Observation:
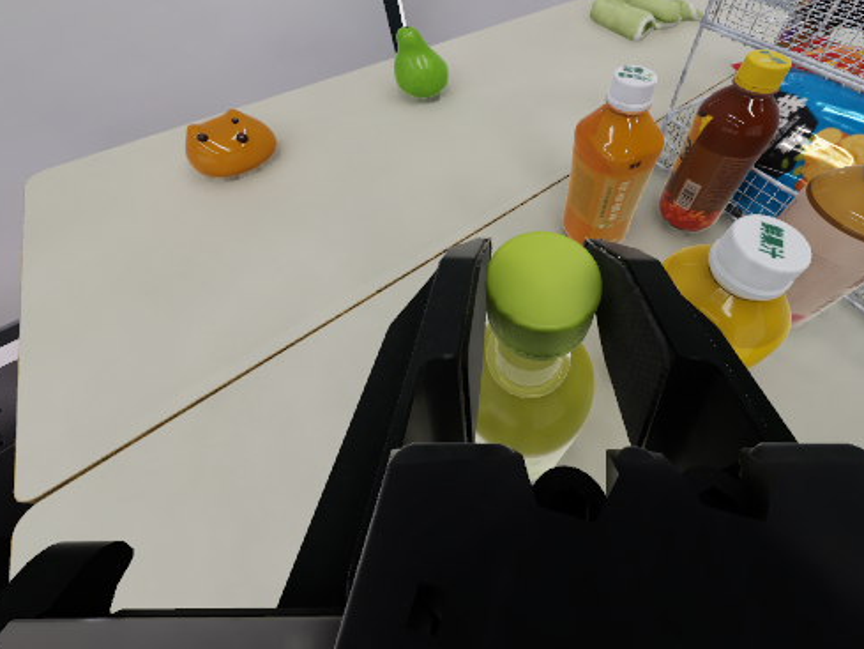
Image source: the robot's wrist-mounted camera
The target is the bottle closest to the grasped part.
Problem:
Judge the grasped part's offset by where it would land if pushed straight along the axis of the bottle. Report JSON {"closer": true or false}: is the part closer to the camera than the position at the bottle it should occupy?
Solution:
{"closer": true}
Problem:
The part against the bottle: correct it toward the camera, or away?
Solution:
away
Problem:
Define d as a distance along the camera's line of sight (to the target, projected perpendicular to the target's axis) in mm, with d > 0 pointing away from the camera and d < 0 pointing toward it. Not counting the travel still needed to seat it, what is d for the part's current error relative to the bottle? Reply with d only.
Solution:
-2
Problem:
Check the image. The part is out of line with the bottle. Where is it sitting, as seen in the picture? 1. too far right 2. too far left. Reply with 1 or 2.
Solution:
1
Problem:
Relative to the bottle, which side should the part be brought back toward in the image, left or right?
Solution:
Left
